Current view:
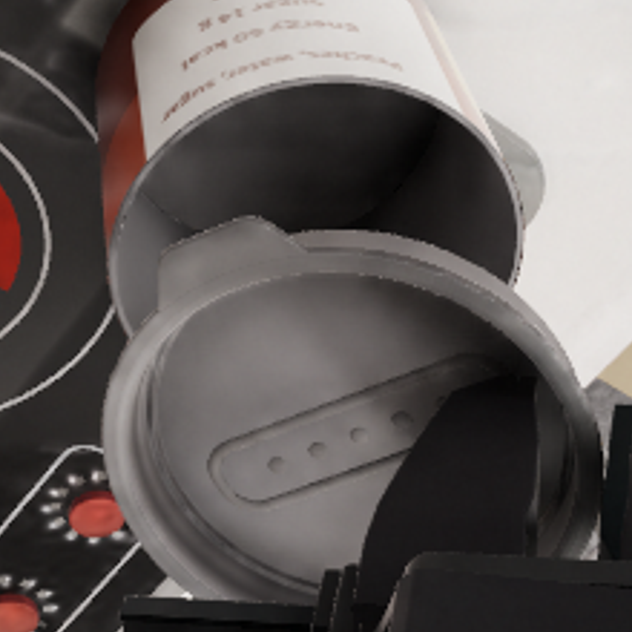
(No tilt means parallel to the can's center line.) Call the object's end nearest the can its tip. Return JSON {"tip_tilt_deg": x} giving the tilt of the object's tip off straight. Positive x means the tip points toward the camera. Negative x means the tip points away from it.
{"tip_tilt_deg": -10}
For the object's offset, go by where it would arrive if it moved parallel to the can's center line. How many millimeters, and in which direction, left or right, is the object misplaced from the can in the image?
0.8 mm, left
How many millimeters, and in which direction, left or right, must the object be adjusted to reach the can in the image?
0.8 mm, right
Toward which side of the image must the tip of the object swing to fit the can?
Left
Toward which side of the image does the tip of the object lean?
Right
